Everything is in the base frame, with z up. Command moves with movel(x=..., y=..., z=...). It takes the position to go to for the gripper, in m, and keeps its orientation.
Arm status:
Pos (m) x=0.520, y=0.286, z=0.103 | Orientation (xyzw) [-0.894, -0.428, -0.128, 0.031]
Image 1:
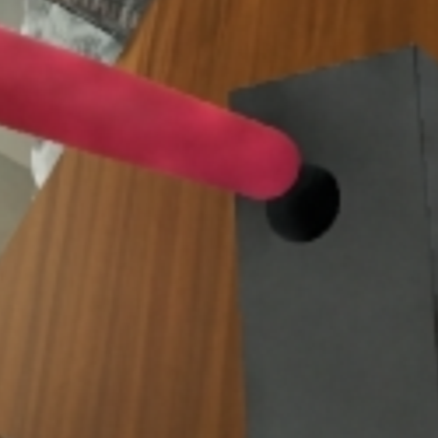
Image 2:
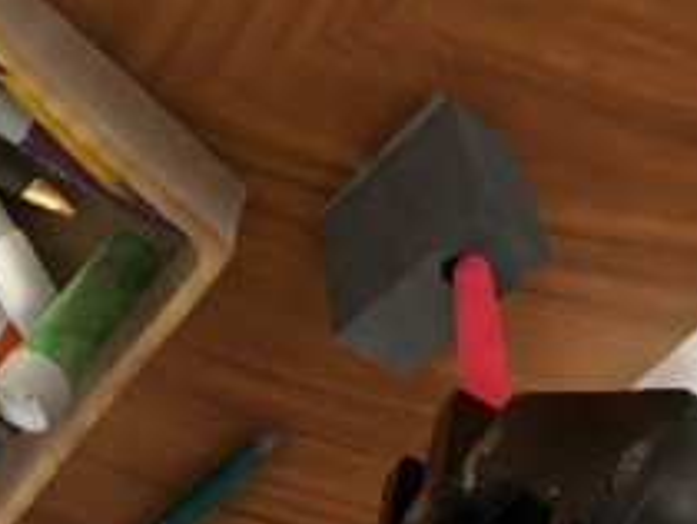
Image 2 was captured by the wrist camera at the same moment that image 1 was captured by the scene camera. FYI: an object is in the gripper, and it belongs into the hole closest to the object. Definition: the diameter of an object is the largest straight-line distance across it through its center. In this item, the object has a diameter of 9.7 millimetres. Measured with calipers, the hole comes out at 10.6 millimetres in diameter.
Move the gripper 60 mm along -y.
movel(x=0.520, y=0.226, z=0.103)
